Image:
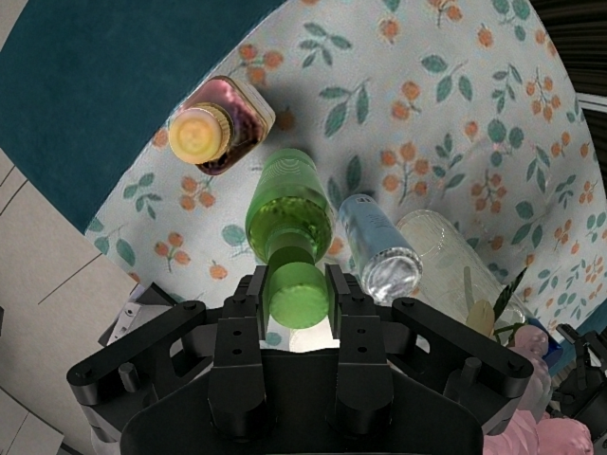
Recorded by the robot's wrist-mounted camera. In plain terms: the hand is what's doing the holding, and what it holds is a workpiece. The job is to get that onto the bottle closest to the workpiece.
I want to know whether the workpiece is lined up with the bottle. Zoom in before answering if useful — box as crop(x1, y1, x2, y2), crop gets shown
crop(250, 230, 360, 340)
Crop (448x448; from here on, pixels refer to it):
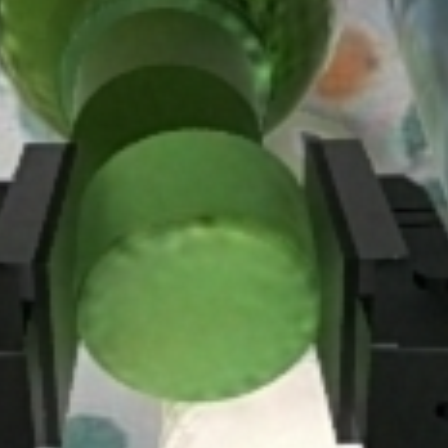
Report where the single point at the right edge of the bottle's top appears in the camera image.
(264, 145)
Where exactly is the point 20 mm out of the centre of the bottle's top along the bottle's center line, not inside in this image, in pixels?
(168, 235)
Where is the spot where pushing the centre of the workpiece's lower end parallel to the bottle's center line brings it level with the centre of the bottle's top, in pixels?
(190, 164)
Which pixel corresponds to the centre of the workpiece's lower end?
(193, 227)
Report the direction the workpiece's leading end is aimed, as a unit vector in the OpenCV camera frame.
[-0.06, -0.42, 0.91]
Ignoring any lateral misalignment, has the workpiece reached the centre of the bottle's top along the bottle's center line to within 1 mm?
No
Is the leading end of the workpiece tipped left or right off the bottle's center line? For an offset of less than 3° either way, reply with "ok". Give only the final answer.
ok
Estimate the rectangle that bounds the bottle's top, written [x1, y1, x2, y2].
[70, 64, 263, 228]
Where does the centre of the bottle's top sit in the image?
(166, 149)
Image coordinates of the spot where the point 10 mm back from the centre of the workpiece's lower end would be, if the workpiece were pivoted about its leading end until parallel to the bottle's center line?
(195, 275)
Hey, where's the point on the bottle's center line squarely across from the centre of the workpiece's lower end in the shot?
(168, 211)
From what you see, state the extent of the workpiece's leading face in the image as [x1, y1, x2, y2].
[76, 128, 308, 316]
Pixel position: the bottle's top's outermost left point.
(69, 152)
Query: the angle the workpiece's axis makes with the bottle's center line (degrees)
0.9°
